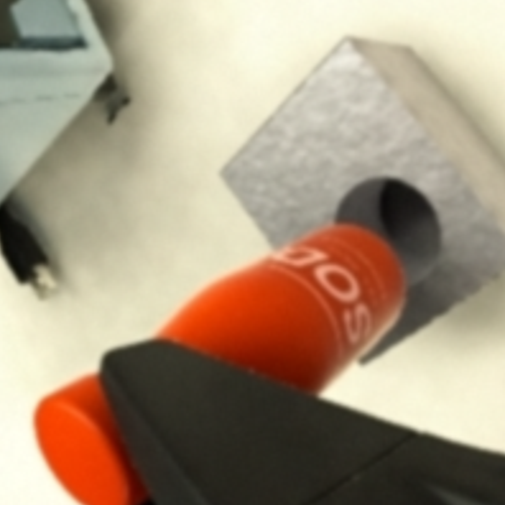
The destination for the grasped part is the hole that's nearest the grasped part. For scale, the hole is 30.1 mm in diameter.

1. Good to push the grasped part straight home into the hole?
Not yet. Shift the grasped part 6.4 mm up in the image. Then push it straight in.

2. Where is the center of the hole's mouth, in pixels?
(385, 234)

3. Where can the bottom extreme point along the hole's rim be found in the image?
(382, 288)

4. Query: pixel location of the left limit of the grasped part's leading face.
(300, 271)

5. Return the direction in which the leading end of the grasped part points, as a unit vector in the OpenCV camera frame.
[0.53, -0.20, 0.82]

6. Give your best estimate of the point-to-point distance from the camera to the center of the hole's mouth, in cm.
15.1 cm

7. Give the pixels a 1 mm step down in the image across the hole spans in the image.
3.7

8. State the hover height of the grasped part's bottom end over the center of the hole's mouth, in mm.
20.3 mm

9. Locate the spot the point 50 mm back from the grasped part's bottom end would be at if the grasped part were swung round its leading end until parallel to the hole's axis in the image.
(221, 372)

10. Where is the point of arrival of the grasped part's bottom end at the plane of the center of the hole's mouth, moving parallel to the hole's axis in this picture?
(384, 257)

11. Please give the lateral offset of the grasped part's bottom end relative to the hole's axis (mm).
6.4 mm
